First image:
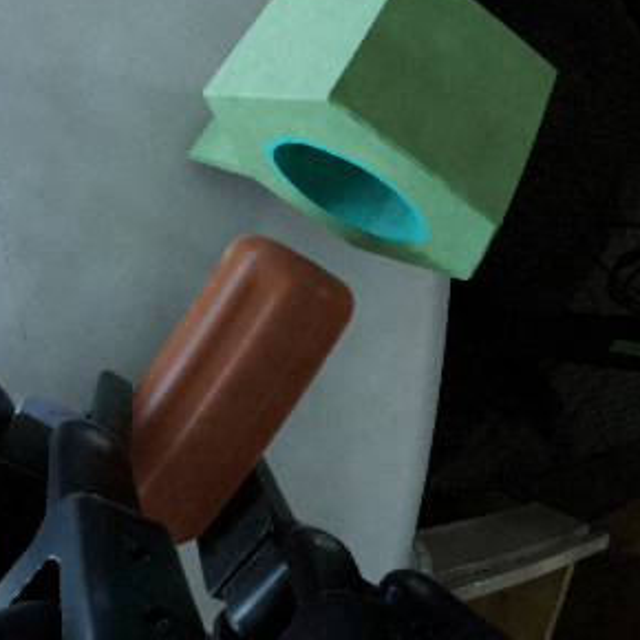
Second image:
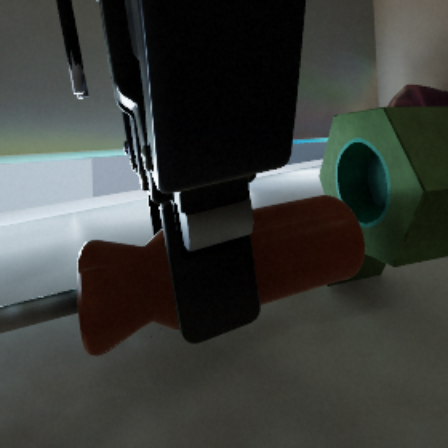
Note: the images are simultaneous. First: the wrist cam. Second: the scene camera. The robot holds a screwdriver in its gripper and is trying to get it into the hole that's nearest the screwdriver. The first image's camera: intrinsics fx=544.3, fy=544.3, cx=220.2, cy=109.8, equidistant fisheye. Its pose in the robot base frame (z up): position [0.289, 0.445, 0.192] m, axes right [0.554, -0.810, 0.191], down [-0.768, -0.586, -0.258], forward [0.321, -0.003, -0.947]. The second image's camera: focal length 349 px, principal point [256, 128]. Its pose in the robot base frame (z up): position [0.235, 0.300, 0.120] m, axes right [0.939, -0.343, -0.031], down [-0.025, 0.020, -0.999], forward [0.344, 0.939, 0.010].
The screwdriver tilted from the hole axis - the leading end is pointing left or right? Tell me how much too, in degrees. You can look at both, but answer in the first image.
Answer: 1° left

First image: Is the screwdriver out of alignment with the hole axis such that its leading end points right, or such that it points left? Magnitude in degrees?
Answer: 1° left

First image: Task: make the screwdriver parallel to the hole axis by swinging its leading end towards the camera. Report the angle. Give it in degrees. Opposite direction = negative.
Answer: -4

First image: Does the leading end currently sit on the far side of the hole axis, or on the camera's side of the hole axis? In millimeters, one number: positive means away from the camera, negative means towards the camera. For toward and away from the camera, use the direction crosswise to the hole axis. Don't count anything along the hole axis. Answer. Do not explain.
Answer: 18
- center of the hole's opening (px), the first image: [344, 194]
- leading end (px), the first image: [302, 261]
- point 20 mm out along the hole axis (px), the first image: [288, 285]
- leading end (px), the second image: [343, 233]
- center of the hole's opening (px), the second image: [359, 182]
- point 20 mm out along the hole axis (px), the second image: [315, 186]
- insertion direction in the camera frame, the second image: [0.94, -0.03, 0.34]
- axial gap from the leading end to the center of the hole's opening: 12 mm
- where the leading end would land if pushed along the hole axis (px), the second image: [369, 229]
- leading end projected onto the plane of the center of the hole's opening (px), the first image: [330, 216]

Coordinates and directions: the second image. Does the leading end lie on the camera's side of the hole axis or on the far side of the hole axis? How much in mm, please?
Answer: 0 mm
